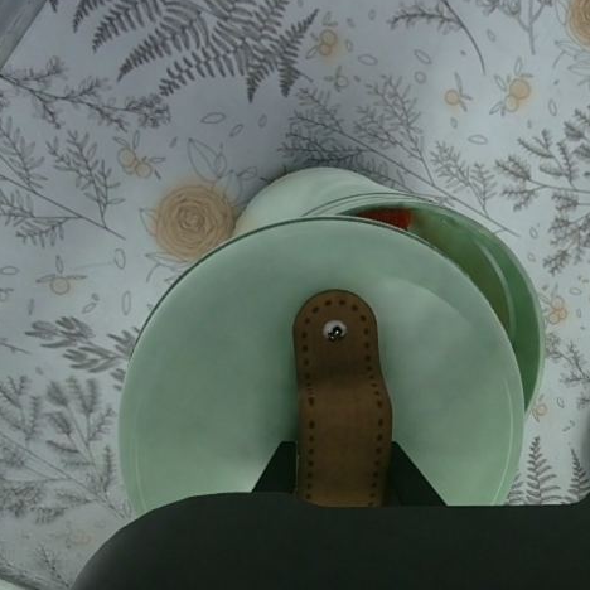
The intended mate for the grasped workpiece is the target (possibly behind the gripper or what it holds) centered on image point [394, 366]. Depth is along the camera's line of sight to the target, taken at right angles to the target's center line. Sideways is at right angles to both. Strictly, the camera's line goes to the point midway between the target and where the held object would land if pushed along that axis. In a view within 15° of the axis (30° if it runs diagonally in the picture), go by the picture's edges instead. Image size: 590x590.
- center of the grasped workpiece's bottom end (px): x=325, y=403
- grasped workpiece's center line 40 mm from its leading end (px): x=337, y=487
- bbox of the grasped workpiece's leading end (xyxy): [126, 215, 508, 573]
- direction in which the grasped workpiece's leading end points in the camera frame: [-0.12, -0.17, 0.98]
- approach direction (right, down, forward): [-0.20, -0.15, 0.97]
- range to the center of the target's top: 18.4 cm
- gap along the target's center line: 8.3 mm
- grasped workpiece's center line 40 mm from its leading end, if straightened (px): x=351, y=484
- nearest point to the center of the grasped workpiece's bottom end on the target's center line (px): x=401, y=377
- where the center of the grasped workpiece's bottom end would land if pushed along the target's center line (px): x=321, y=391
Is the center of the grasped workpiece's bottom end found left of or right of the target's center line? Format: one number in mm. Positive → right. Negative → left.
-23.7
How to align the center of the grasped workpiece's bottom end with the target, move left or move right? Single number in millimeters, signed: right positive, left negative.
+23.7
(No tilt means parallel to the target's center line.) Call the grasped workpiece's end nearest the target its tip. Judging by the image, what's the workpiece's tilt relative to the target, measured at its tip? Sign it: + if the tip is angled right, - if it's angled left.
4°
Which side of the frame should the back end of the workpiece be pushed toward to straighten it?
Right
